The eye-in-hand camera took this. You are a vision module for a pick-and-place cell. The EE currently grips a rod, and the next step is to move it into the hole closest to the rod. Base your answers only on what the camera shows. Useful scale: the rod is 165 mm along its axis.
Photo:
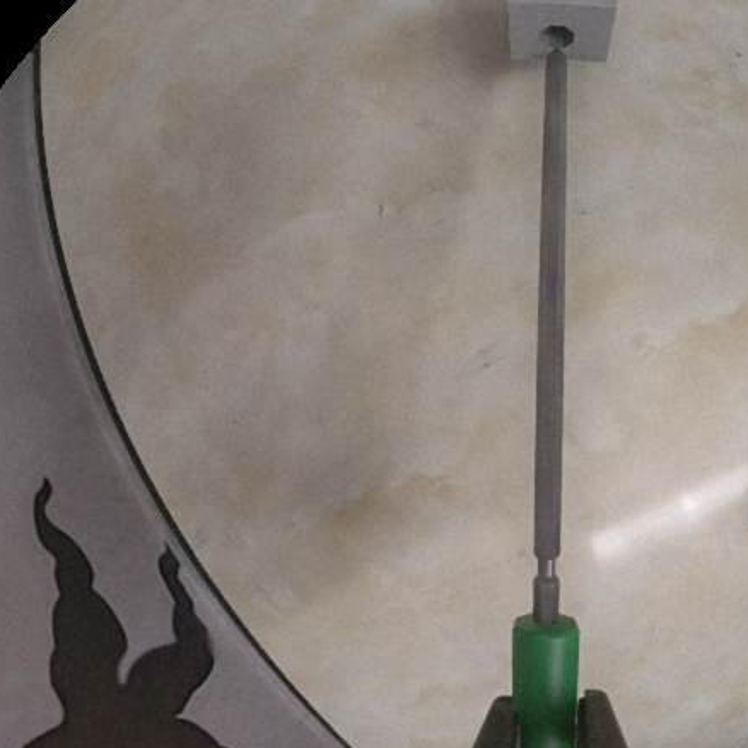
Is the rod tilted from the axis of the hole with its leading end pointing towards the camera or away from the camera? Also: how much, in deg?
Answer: away, 1°

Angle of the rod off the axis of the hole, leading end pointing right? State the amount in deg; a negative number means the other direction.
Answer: 0

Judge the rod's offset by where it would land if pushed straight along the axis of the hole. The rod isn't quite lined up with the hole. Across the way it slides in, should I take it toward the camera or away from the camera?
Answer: toward

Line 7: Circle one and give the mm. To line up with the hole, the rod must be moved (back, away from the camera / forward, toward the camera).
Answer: Forward, toward the camera, 2 mm
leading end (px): (556,50)
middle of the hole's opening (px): (556,37)
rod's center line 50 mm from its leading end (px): (553,205)
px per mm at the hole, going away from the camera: 2.7
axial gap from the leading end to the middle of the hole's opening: 4 mm
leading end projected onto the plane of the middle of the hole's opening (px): (556,42)
